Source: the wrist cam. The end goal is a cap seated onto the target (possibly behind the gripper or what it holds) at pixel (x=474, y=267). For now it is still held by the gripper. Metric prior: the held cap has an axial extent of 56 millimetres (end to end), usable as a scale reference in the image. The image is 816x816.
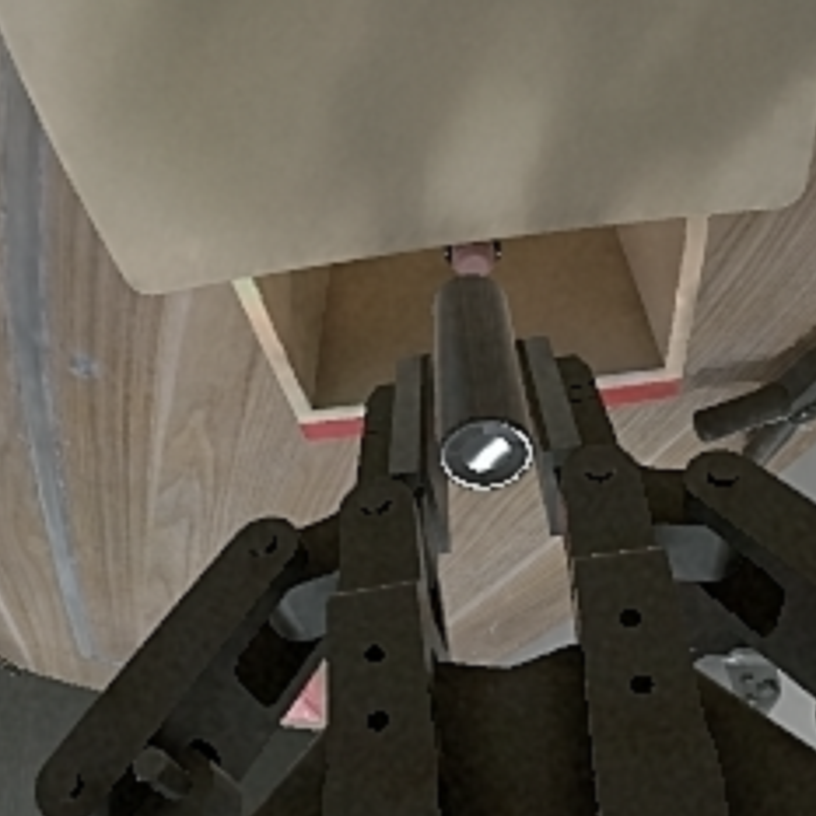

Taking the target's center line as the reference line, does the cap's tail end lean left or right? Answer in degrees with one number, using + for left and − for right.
-1
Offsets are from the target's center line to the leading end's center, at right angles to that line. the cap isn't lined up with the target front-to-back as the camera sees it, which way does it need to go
forward, toward the camera
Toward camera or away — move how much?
2.4 mm toward the camera.
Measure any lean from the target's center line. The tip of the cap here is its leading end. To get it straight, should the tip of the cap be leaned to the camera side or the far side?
Lean it 14° to the camera side.
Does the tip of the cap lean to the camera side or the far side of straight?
It leans to the far side, by 14°.
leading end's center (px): (470, 306)
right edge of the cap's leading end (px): (506, 303)
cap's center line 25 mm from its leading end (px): (476, 361)
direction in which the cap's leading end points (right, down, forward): [-0.07, -0.54, 0.84]
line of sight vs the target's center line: 39°
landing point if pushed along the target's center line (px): (467, 274)
